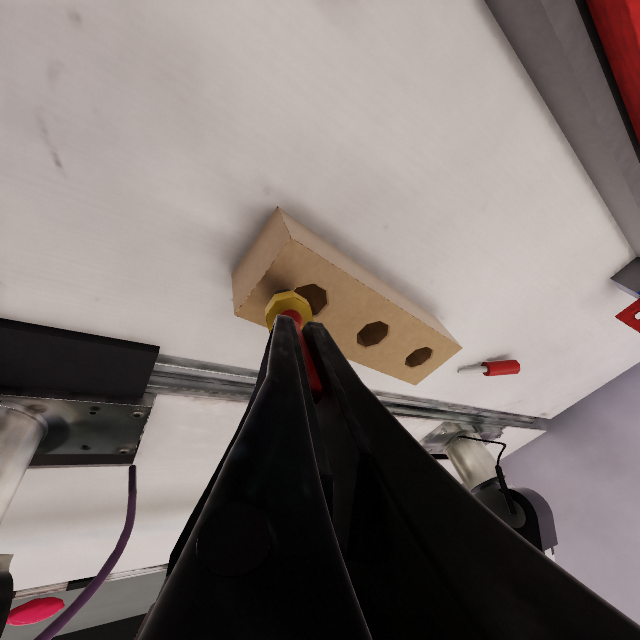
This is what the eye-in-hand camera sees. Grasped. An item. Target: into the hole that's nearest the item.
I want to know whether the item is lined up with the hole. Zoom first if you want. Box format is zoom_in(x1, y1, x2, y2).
zoom_in(210, 210, 380, 380)
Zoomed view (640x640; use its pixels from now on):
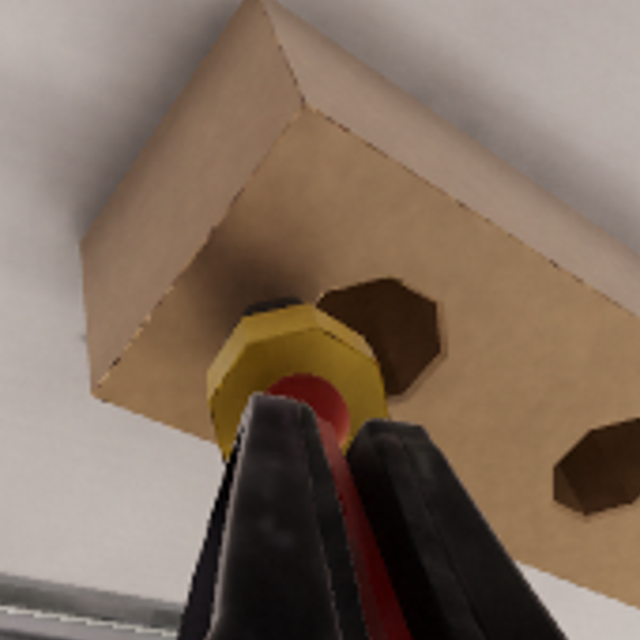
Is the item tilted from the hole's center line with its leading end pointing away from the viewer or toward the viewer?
away
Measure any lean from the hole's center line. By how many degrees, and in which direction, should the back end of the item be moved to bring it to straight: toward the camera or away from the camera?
23°, away from the camera
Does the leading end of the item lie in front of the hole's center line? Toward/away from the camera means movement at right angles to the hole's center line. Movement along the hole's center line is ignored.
yes
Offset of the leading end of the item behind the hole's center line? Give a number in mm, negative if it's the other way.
-10.2
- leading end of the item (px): (282, 351)
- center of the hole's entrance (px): (368, 349)
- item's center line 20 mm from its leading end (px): (294, 391)
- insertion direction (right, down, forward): [-0.26, -0.64, 0.72]
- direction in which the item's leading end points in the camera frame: [-0.19, -0.32, 0.93]
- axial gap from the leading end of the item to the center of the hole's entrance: 6.5 mm
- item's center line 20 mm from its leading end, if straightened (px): (308, 441)
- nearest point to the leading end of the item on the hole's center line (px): (377, 374)
